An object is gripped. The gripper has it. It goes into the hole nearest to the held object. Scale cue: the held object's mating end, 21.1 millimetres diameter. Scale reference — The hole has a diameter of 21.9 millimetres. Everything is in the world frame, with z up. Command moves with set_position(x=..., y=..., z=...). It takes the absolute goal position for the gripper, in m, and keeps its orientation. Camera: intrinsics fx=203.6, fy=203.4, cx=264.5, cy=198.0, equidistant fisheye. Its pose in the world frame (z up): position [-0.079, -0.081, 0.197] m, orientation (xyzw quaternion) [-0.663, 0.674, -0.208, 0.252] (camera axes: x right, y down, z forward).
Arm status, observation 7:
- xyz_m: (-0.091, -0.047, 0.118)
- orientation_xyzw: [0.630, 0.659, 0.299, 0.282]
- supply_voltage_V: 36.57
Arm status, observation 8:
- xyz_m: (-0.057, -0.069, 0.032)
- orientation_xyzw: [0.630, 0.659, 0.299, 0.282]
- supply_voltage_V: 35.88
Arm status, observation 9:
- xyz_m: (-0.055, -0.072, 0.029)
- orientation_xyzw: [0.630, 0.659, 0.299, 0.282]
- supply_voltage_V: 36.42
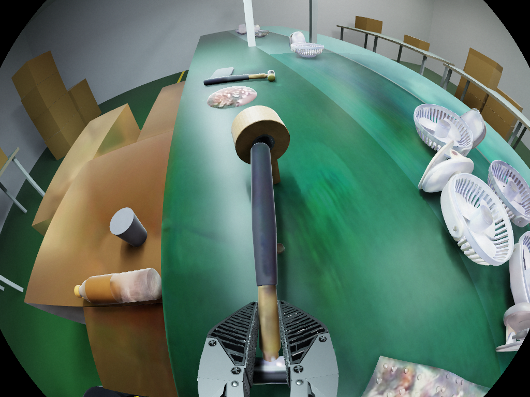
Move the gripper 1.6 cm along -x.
set_position(x=-0.071, y=-0.072, z=0.029)
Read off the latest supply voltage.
36.42 V
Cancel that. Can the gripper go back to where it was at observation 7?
set_position(x=-0.091, y=-0.047, z=0.118)
